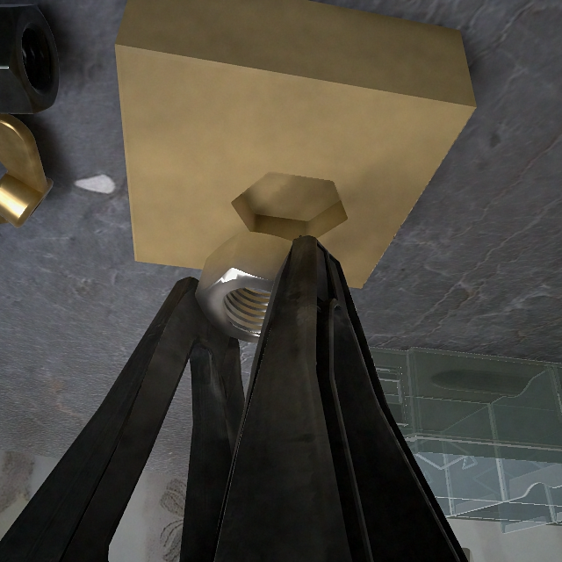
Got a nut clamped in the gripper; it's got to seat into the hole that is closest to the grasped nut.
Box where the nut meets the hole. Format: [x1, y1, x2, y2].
[160, 70, 450, 360]
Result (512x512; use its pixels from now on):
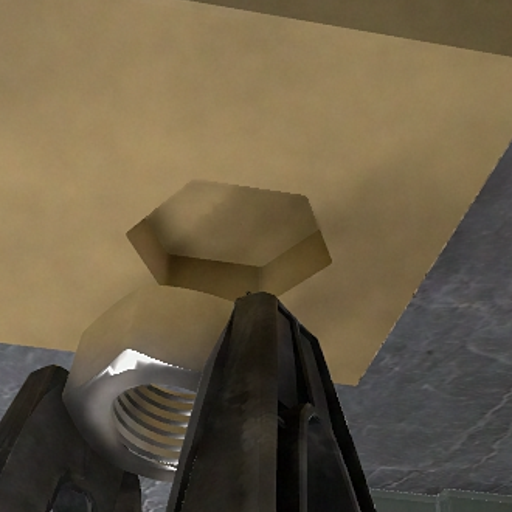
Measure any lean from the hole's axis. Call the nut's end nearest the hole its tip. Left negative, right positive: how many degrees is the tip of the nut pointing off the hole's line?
7°
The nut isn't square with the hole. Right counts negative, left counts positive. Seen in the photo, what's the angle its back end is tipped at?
7°
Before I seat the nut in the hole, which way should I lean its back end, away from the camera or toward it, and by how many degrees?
Away from the camera, by 10 degrees.
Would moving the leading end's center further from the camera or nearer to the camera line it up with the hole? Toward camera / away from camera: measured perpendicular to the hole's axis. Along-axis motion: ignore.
Further
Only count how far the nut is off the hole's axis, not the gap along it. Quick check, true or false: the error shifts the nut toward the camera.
True
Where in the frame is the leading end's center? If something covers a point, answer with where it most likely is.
(185, 351)
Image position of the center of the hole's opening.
(230, 248)
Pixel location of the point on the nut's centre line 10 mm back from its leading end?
(171, 411)
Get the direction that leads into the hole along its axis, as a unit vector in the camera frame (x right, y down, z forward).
[0.03, -0.86, 0.51]
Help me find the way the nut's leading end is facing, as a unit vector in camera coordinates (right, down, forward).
[0.15, -0.75, 0.64]
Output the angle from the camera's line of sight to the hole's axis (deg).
52°
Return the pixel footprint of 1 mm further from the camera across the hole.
4.3
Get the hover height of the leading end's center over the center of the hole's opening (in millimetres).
19.6 mm
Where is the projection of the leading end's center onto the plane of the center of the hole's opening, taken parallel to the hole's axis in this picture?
(191, 232)
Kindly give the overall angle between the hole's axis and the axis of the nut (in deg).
12°
